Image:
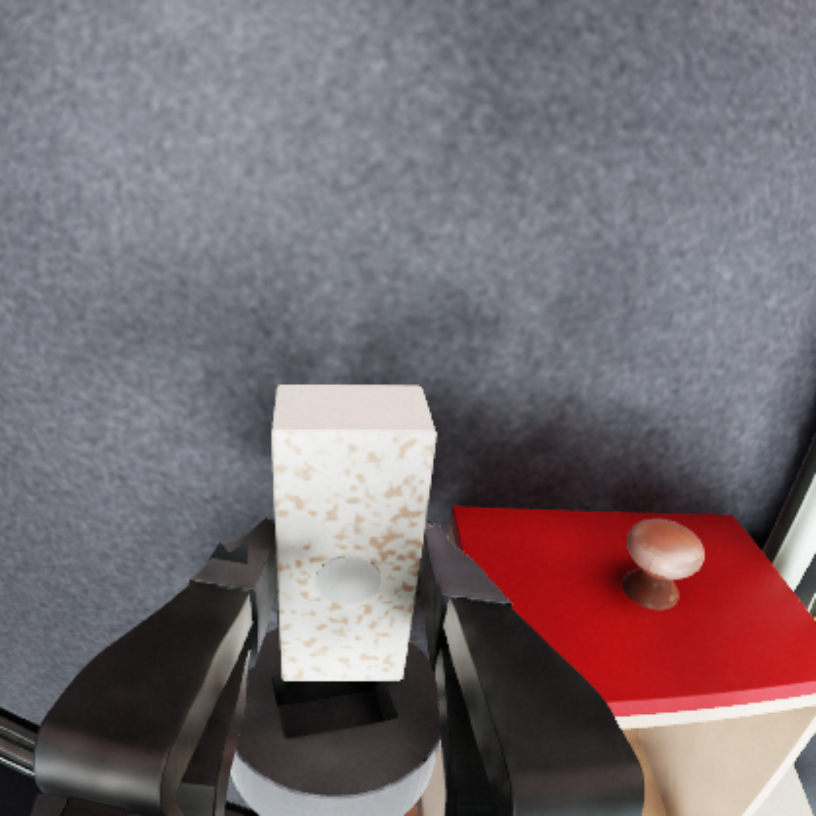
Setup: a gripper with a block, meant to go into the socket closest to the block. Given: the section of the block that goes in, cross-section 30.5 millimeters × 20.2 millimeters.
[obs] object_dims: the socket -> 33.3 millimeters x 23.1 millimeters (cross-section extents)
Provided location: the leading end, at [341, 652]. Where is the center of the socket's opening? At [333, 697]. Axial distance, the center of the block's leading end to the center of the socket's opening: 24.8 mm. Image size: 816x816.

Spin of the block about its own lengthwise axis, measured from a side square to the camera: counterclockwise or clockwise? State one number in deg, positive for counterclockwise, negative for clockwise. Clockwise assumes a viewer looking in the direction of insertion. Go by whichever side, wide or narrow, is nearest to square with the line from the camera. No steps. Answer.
4
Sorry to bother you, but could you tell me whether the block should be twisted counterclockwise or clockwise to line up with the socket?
Counterclockwise
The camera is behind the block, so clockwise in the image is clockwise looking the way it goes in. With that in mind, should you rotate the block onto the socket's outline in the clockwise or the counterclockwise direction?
Rotate it in the counterclockwise direction.
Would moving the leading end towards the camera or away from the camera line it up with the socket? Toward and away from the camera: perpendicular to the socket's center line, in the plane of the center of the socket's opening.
away
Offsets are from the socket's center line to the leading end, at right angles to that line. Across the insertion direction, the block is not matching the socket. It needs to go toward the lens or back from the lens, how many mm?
Back from the lens, 2.8 mm.
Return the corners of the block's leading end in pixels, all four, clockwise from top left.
[284, 624], [395, 624], [402, 681], [282, 682]
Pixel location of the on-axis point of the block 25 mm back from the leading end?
[344, 585]
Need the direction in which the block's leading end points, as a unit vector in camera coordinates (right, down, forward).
[-0.01, 0.86, 0.51]
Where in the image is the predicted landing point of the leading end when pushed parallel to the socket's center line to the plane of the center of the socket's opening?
[338, 705]
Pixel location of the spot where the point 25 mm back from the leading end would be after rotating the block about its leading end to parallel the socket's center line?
[345, 585]
